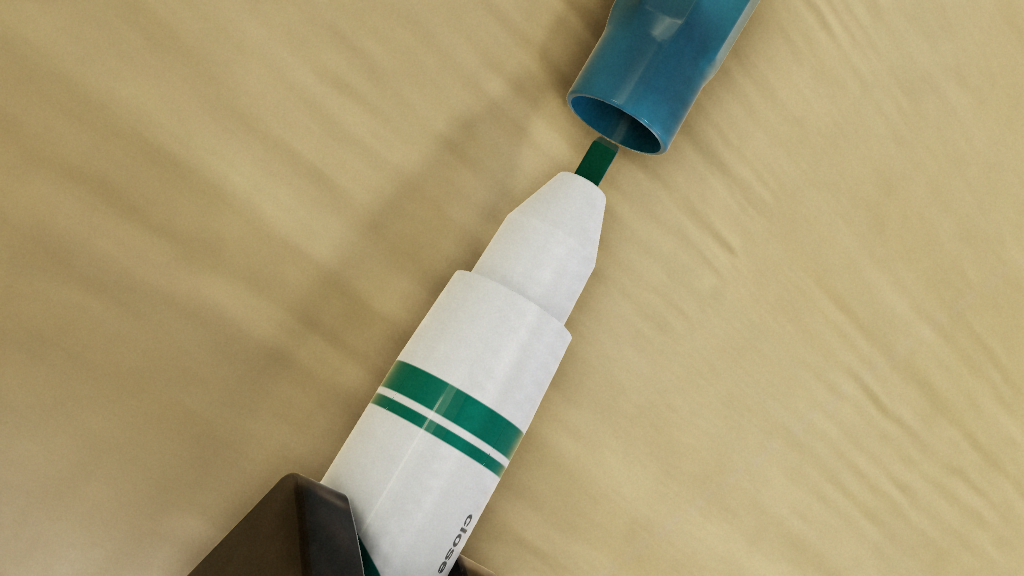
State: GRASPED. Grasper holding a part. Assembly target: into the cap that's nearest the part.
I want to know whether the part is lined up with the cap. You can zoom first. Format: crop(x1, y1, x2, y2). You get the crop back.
crop(460, 40, 760, 340)
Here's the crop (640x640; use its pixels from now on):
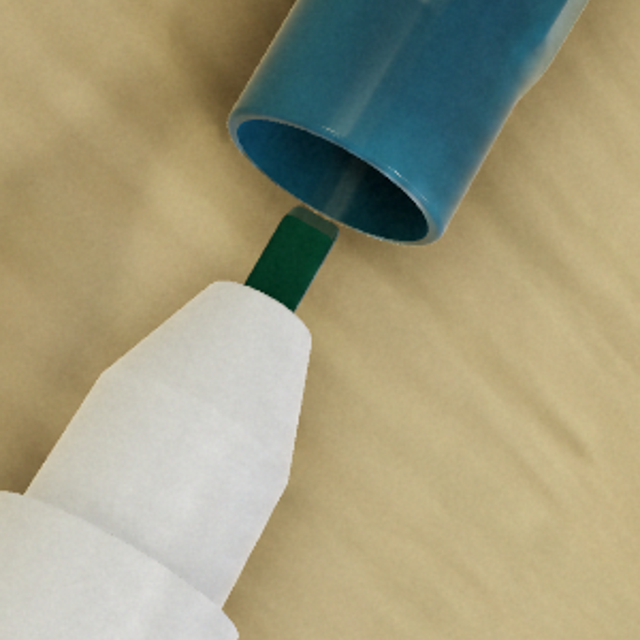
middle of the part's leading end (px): [322, 207]
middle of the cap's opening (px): [332, 181]
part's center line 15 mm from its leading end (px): [195, 426]
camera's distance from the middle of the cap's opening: 14.6 cm
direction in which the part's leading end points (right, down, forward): [0.49, -0.85, 0.20]
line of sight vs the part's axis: 69°
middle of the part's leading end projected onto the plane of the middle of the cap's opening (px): [351, 158]

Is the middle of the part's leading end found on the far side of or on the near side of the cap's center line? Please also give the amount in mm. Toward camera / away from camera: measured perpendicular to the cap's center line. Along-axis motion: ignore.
5.6 mm to the near side

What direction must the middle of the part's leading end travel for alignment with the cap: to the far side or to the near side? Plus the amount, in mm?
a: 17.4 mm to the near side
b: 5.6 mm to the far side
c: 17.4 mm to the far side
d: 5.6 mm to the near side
b

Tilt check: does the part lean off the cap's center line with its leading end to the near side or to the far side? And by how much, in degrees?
4° to the far side

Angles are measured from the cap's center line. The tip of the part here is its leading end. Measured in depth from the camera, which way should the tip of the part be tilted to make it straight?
Toward the camera
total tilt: 4°
